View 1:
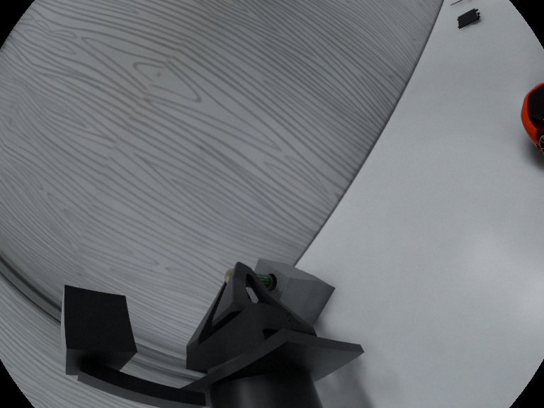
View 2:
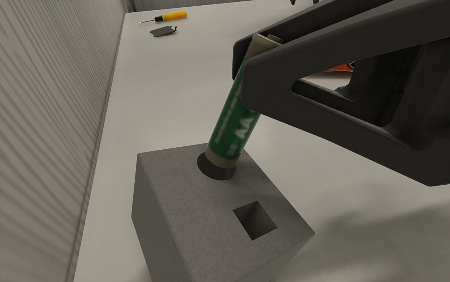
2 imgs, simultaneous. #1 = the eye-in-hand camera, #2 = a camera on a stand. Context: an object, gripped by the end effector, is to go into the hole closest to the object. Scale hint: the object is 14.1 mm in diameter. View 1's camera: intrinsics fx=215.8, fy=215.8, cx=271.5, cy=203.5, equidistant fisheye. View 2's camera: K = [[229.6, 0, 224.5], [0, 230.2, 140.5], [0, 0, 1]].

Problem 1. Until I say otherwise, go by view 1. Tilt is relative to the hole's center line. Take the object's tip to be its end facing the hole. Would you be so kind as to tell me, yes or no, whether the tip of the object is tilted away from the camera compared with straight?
Yes
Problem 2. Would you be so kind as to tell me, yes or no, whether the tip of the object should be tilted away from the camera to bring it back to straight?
No
